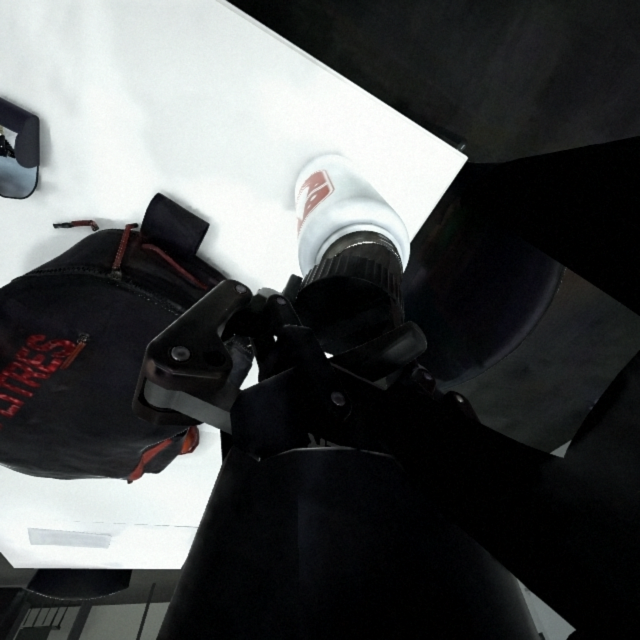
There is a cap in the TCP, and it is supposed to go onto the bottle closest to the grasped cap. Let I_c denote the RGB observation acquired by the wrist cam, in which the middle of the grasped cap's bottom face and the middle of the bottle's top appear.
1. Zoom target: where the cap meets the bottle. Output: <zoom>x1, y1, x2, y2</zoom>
<zoom>270, 200, 490, 420</zoom>
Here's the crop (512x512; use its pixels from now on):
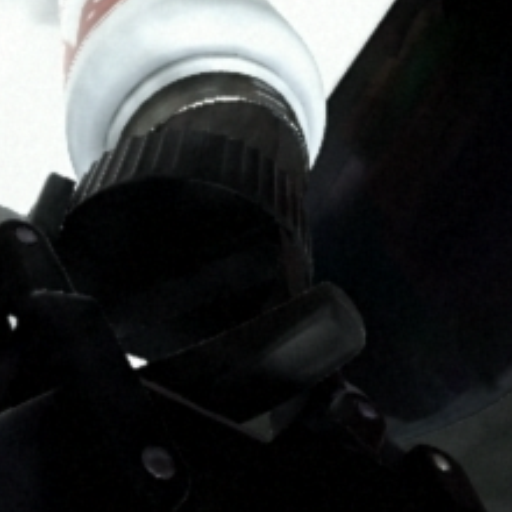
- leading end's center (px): (186, 231)
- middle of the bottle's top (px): (217, 186)
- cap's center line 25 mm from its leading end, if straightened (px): (201, 286)
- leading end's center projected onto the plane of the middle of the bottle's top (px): (178, 202)
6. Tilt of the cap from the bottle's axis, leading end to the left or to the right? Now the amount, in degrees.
16° right
